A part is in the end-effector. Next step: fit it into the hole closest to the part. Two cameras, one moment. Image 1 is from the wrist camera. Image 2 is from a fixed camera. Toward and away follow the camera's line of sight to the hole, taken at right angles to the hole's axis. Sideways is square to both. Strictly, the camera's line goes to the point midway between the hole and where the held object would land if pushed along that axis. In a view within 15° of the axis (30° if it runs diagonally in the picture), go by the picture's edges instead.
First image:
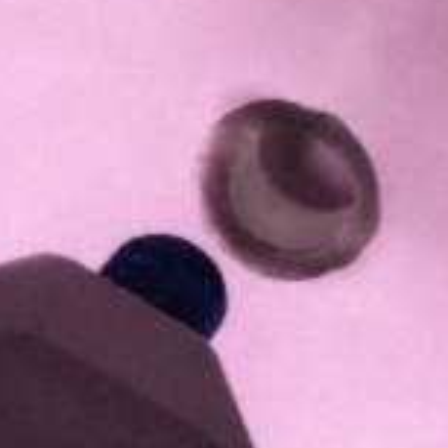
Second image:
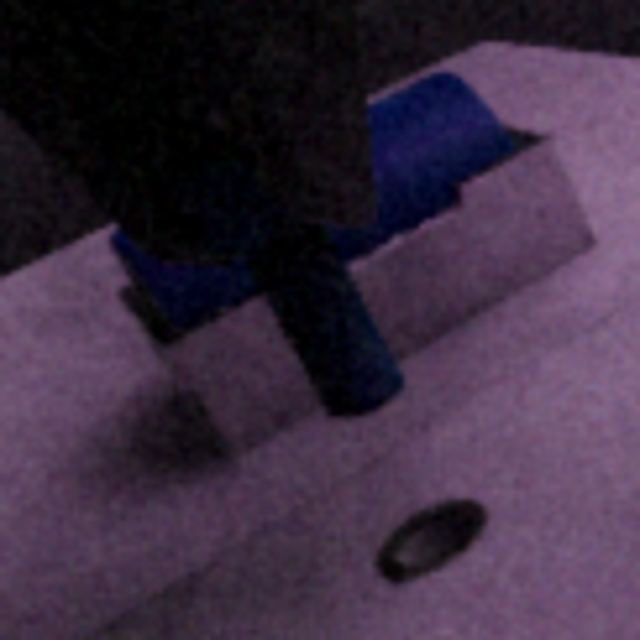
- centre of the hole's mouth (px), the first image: [290, 193]
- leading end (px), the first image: [165, 291]
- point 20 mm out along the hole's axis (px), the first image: [215, 294]
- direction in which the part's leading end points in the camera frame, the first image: [0.35, -0.35, 0.87]
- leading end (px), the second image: [368, 397]
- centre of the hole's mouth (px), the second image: [431, 537]
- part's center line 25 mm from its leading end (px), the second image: [244, 169]
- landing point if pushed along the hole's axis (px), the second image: [451, 543]
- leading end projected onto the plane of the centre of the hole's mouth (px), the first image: [240, 196]
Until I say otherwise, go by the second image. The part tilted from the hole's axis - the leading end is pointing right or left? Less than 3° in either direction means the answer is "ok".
ok
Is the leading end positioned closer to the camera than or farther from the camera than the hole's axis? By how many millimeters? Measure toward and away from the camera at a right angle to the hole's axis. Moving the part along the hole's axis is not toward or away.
closer, 3.1 mm
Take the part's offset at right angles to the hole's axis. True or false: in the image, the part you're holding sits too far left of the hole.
False
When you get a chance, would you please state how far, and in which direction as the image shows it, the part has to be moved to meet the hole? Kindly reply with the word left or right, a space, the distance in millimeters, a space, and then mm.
left 1.5 mm
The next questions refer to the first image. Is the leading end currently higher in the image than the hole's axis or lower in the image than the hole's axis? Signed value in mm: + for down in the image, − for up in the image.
0.7
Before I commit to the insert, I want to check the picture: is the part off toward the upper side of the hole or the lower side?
It's off toward the lower side in the picture.
